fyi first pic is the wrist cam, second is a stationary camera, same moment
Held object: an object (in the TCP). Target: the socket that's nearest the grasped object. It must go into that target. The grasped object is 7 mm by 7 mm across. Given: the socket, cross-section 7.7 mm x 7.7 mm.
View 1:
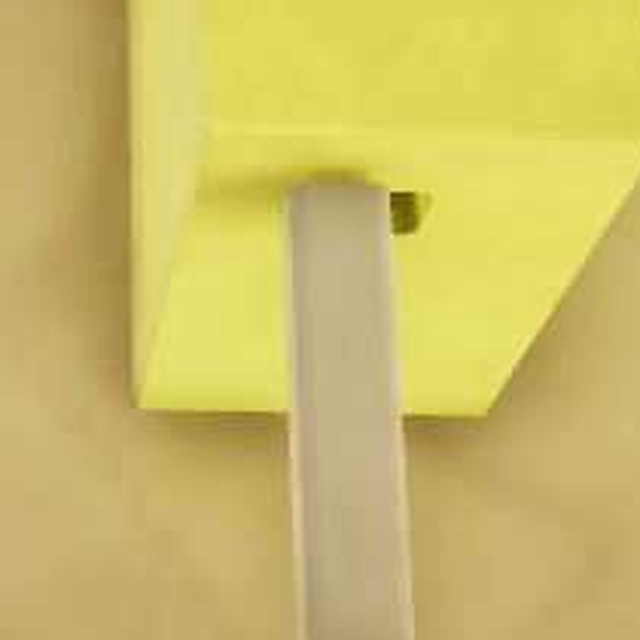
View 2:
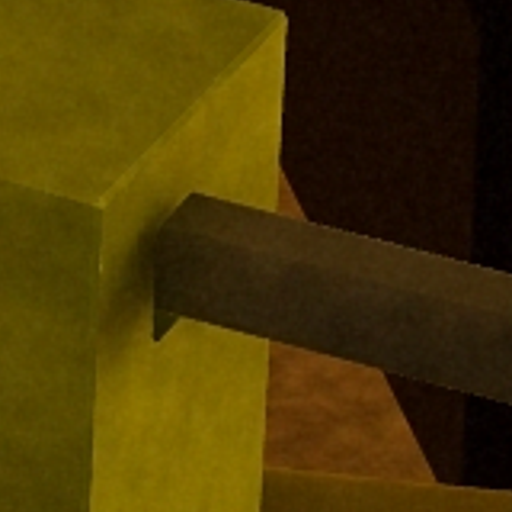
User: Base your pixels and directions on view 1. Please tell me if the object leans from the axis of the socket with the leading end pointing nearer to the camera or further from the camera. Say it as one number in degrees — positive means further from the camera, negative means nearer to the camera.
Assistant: 1

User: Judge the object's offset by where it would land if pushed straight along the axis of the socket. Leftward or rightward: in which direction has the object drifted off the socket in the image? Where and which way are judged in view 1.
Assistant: Leftward

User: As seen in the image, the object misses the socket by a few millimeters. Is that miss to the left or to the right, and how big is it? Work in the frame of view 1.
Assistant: To the left, 2.7 mm

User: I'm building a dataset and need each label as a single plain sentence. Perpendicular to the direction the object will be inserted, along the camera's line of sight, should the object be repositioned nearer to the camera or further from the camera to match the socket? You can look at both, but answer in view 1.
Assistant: It should be repositioned further from the camera.

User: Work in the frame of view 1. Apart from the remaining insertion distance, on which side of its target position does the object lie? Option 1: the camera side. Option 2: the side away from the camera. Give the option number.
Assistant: 1
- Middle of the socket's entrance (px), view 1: (373,213)
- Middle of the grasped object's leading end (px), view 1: (334,204)
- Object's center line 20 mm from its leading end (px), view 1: (346,473)
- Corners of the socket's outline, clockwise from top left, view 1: (328,190), (436,192), (416,235), (312,233)
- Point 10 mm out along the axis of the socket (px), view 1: (378,343)
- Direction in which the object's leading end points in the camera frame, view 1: [0.01, -0.94, 0.35]
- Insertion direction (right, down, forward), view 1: [0.01, -0.94, 0.33]
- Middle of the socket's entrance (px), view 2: (176,278)
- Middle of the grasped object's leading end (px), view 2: (175,251)
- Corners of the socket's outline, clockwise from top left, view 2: (202,208), (197,299), (151,348), (155,257)
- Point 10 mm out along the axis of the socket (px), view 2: (302,315)
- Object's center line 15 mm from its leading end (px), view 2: (366,301)
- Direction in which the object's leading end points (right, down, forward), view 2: [-0.89, -0.25, 0.38]
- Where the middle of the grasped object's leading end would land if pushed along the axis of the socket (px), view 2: (157,245)
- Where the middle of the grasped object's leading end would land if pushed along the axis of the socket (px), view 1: (333,185)

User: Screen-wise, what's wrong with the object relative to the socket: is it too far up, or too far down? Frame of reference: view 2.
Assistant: It's too far up on the screen.
